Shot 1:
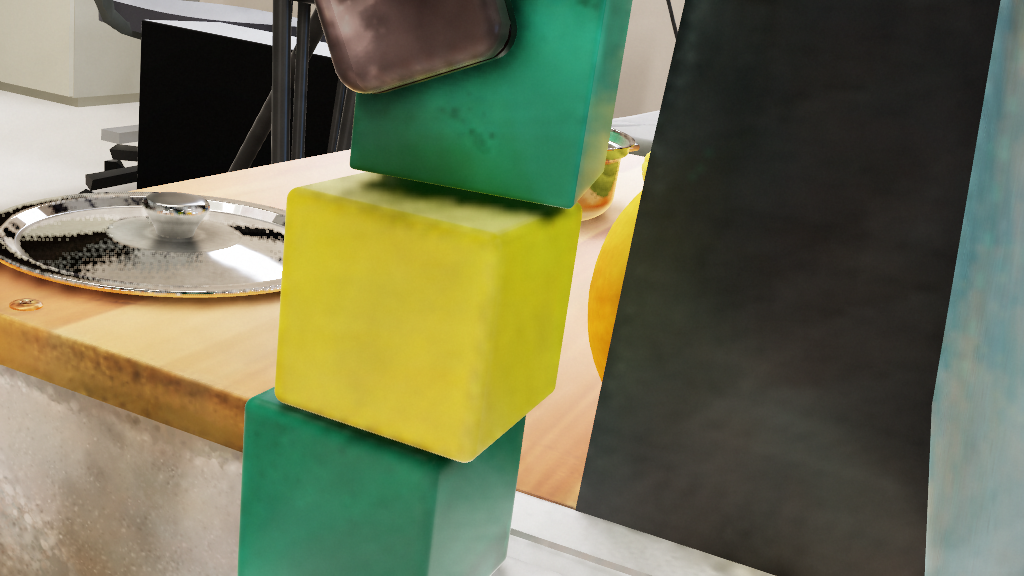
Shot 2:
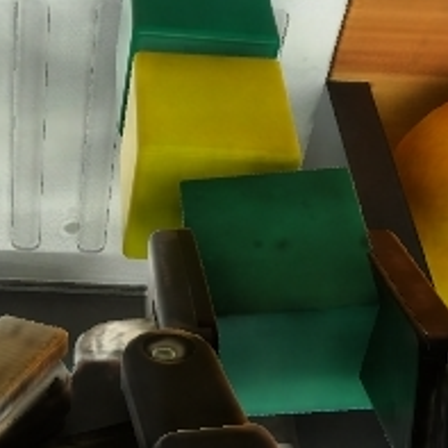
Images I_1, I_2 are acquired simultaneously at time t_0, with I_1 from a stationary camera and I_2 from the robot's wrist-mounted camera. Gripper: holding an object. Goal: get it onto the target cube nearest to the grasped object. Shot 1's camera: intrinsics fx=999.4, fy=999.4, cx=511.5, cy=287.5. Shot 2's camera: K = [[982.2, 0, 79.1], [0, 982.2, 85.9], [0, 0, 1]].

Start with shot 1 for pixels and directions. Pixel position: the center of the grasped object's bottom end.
(486, 171)
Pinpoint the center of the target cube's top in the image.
(444, 192)
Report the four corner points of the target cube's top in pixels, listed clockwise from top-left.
(283, 183), (402, 158), (587, 200), (500, 237)
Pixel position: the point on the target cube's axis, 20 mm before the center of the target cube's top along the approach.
(463, 35)
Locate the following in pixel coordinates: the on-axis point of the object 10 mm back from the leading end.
(495, 99)
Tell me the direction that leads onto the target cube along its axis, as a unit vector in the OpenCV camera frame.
[-0.14, 0.94, 0.30]
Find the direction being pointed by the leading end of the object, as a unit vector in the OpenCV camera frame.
[-0.14, 0.95, 0.30]
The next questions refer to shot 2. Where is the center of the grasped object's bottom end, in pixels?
(264, 227)
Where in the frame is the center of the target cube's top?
(208, 214)
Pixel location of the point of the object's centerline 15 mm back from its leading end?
(275, 293)
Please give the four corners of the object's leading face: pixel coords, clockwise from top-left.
(178, 179), (348, 164), (341, 272), (188, 283)
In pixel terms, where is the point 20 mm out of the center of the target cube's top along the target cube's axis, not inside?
(219, 303)
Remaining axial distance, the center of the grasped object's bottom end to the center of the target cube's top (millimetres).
1.7 mm
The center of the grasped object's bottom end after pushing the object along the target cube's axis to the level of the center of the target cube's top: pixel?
(262, 220)
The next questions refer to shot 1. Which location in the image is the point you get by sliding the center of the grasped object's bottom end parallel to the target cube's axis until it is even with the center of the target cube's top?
(484, 184)
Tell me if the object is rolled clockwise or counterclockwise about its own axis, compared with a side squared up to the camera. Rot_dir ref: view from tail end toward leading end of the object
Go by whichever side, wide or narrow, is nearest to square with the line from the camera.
Clockwise
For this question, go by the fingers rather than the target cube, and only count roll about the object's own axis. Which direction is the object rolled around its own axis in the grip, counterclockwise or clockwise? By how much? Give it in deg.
7° counterclockwise
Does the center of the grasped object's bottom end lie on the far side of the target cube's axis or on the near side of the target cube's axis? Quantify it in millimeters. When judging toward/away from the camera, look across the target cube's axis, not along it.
8.9 mm to the far side
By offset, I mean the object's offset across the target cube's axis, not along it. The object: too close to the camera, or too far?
Too far
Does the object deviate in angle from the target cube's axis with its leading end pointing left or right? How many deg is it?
0°
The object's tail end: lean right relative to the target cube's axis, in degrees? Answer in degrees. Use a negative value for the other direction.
0
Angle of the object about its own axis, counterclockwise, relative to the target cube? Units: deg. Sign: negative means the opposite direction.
11
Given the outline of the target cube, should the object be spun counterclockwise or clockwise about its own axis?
Clockwise
